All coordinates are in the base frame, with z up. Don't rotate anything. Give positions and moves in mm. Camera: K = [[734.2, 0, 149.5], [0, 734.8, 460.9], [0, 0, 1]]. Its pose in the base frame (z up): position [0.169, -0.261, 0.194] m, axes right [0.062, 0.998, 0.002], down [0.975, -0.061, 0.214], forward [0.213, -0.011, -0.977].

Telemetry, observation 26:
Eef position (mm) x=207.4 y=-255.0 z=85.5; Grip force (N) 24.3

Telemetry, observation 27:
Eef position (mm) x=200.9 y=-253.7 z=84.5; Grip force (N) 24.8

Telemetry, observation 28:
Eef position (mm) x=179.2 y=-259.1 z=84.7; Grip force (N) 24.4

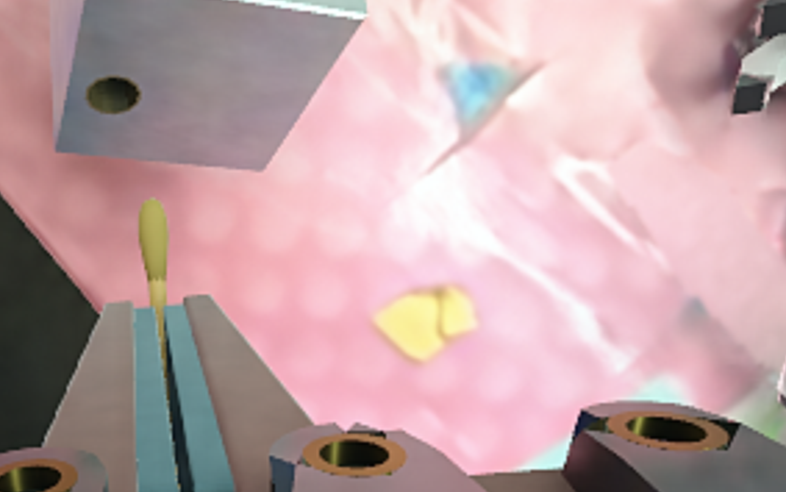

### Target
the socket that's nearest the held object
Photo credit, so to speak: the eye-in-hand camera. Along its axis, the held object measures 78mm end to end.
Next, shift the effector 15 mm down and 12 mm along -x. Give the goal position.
x=167.2 y=-259.1 z=69.7

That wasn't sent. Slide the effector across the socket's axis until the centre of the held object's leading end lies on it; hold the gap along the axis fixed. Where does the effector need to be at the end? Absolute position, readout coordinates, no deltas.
x=180.4 y=-264.3 z=82.0

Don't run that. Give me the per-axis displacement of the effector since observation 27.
x=-21.7 y=-5.4 z=0.2
